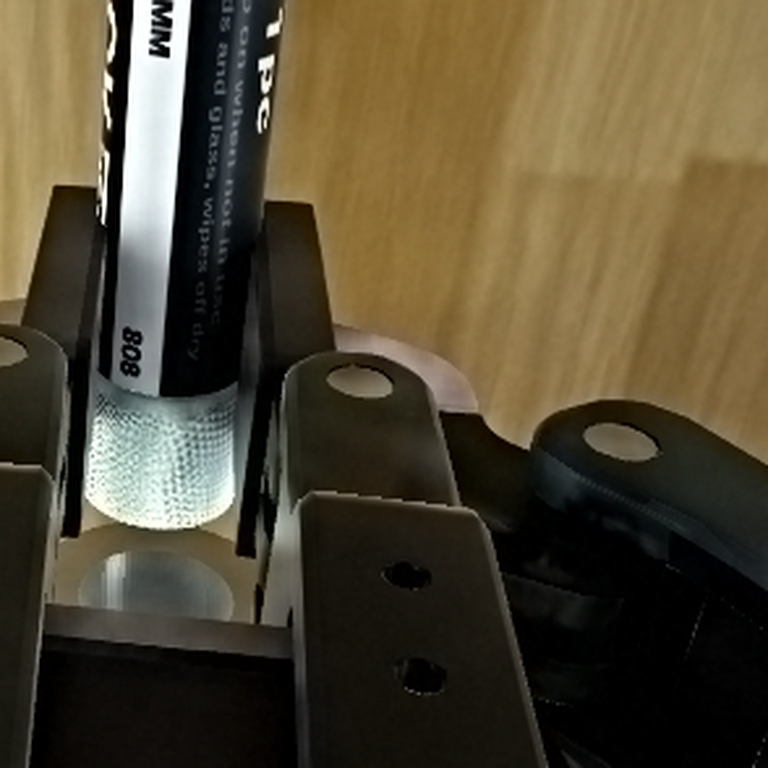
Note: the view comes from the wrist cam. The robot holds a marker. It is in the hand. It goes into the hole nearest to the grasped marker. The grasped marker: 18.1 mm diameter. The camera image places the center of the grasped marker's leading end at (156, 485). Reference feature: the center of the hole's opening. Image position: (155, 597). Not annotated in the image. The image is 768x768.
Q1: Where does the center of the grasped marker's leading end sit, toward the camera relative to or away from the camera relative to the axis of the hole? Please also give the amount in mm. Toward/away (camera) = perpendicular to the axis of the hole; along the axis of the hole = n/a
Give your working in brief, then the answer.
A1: Leading end at (156, 485), hole at (155, 597)
Gap along the axis ≈ 21.9 mm
Pushed straight in, it lands at (148, 629)
Its miss has a component of 33.2 px toward the camera
Scale that way ≈ 5.09 px/mm
Offset = 33.2 / 5.09 = 6.5 mm
Answer: Toward, 6.5 mm

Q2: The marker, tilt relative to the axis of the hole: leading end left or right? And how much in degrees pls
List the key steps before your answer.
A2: Leading end at (156, 485)
50 mm back along its center line: (191, 69)
If it were straight, that would be at (181, 69)
The difference has a component of 9.7 px right
At about 10.1 px/mm, that's 9.7 / 10.1 = 1.0 mm
Its rear end leans asin(1.0 / 50) = 1° that way, so its leading end points left
Answer: Left, 1°
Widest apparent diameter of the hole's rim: 155 px
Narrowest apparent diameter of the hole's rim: 98 px
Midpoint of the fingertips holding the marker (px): (172, 276)
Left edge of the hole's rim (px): (78, 590)
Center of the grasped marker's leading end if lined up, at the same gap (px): (164, 455)
